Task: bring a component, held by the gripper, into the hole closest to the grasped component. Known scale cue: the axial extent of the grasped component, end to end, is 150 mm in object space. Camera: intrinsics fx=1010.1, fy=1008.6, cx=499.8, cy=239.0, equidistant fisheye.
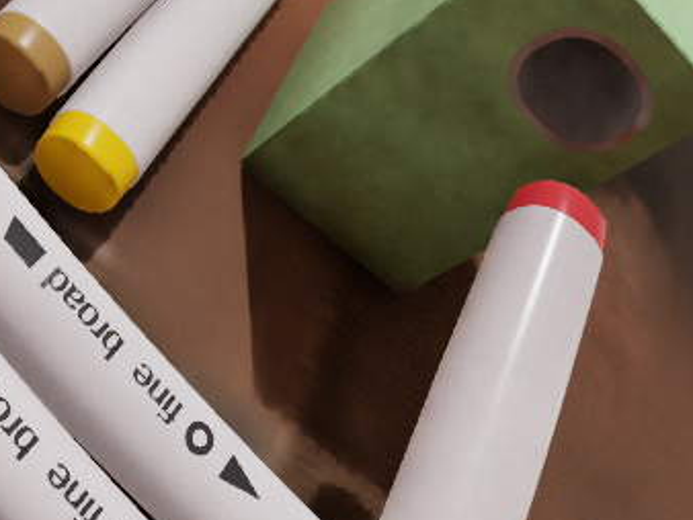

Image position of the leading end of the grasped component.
(560, 212)
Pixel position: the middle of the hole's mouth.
(580, 92)
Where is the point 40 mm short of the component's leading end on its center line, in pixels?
(473, 464)
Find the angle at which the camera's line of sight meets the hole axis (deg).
36°
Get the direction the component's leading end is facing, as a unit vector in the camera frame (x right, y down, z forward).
[0.29, -0.77, 0.57]
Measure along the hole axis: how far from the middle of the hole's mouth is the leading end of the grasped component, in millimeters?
18 mm
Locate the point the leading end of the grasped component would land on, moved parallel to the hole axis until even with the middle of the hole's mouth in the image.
(573, 132)
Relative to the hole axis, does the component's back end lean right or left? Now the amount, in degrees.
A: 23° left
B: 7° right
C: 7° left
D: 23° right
C
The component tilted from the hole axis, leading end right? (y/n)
Yes
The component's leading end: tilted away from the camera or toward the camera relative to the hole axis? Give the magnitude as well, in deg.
Toward, 10°
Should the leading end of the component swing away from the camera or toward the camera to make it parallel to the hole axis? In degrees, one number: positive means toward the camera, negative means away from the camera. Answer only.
-10
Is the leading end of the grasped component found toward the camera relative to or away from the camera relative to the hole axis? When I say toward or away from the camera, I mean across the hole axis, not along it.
Away
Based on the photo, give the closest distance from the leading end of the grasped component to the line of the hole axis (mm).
8 mm
